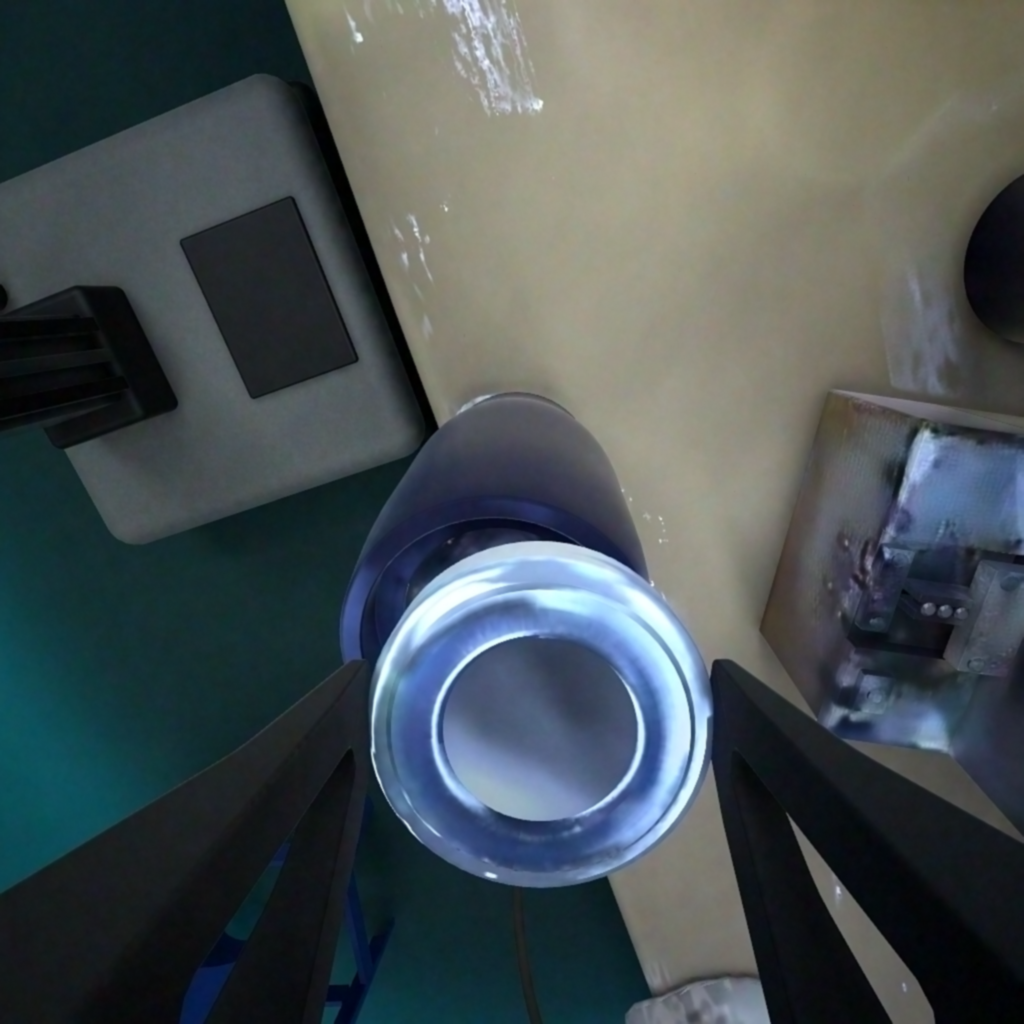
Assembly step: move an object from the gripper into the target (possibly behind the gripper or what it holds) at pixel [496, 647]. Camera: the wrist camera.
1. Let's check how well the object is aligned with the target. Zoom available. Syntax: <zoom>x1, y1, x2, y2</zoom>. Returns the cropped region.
<zoom>220, 320, 840, 940</zoom>
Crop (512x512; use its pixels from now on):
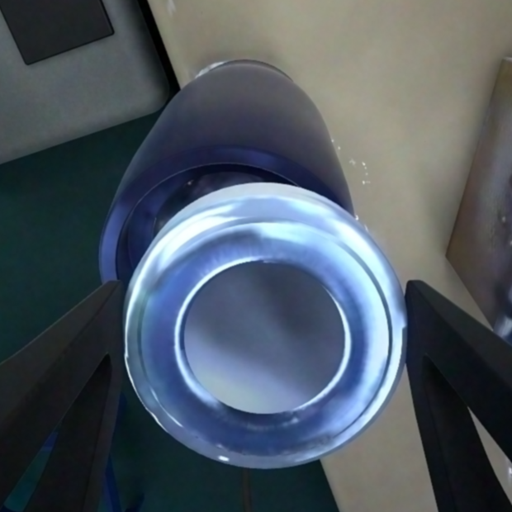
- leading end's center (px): (262, 310)
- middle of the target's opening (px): (228, 270)
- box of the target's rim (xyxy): [116, 163, 341, 363]
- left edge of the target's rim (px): (115, 263)
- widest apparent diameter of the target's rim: 226 px
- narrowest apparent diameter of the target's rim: 199 px
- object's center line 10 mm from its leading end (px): (263, 330)
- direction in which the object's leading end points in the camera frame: [0.02, -0.14, 0.99]
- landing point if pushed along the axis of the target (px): (262, 259)
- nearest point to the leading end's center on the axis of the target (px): (222, 322)
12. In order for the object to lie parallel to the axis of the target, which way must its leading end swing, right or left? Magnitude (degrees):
0°
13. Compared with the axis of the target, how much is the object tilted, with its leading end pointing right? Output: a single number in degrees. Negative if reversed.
0
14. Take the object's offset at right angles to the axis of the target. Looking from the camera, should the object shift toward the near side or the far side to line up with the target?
Far side
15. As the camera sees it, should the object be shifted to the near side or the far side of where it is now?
the far side
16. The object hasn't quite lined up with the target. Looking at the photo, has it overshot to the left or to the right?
It has overshot to the right.
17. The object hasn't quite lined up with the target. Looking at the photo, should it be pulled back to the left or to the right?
It should be pulled back to the left.
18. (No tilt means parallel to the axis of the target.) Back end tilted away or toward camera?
toward
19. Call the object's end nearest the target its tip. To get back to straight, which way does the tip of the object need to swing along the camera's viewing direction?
Toward the camera
